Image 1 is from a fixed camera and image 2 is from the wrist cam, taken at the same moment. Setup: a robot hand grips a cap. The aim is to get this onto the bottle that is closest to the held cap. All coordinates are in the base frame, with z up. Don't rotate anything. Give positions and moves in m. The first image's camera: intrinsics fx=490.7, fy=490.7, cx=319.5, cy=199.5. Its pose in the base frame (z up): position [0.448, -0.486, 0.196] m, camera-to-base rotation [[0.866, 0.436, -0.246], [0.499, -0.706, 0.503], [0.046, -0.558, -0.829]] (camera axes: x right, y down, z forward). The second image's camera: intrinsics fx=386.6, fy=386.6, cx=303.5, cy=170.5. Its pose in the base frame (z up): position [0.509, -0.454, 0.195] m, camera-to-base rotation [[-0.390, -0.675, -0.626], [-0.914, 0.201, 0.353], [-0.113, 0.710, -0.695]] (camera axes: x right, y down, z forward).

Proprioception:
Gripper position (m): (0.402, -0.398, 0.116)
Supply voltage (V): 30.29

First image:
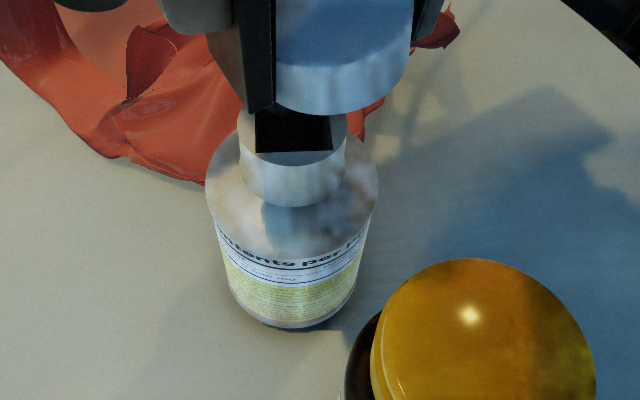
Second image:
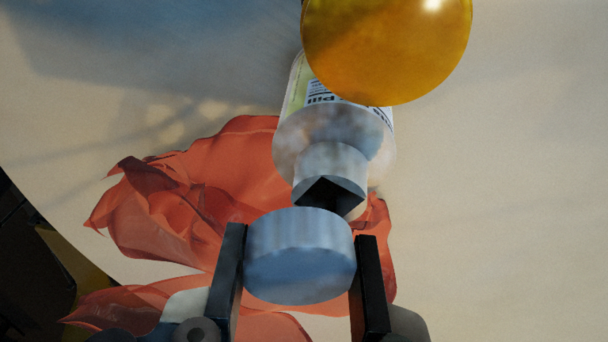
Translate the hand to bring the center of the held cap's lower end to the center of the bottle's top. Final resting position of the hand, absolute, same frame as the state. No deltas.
(0.396, -0.406, 0.094)

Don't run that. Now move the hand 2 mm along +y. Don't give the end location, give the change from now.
(0.000, 0.002, 0.000)
